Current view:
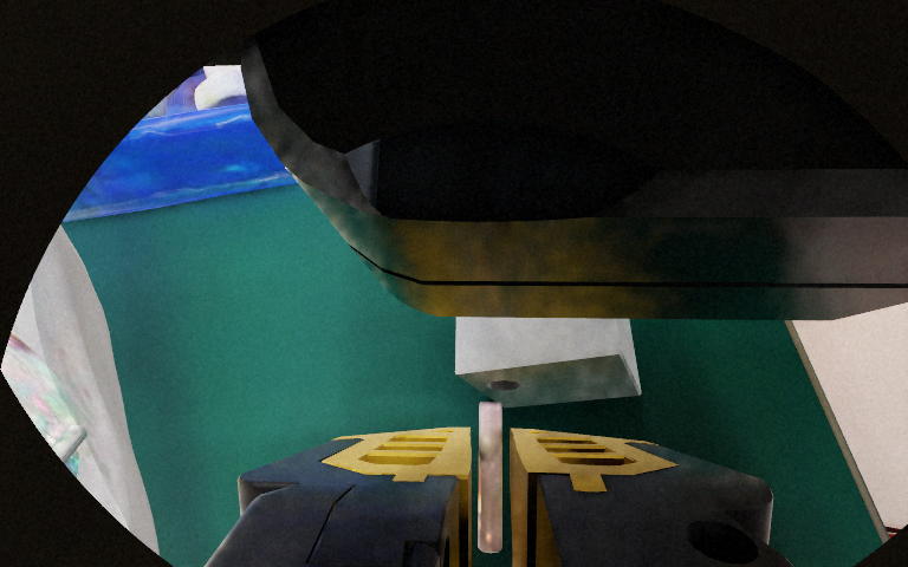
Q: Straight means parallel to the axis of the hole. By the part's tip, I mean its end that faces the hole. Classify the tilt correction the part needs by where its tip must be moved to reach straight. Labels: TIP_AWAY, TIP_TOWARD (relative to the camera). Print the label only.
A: TIP_AWAY

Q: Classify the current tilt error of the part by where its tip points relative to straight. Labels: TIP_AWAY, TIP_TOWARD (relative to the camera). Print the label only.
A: TIP_TOWARD

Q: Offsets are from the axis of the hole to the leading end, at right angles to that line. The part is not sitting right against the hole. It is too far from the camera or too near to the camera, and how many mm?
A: Too near to the camera, by 2.5 mm.

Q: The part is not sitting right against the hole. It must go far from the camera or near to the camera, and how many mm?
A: Far from the camera, by 2.5 mm.

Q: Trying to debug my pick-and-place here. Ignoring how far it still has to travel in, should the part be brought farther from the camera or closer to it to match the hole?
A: Farther

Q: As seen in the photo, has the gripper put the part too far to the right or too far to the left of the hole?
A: It has put it too far to the left.
